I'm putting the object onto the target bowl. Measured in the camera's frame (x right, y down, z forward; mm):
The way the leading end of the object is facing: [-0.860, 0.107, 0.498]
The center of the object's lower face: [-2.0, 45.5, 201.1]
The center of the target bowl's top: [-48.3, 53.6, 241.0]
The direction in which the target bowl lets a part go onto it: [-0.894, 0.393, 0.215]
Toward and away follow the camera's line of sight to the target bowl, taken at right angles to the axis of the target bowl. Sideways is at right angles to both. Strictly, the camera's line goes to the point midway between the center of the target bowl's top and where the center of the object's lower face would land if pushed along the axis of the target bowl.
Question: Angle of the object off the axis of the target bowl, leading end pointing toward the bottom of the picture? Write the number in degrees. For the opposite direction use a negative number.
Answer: -17
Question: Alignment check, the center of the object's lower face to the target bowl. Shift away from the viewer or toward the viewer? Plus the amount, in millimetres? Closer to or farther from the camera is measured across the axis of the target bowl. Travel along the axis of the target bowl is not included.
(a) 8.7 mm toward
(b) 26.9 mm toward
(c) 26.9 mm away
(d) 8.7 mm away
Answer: c
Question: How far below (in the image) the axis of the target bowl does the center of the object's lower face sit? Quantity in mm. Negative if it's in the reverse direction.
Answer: +15.9
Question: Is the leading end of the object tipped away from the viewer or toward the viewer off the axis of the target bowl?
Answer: away
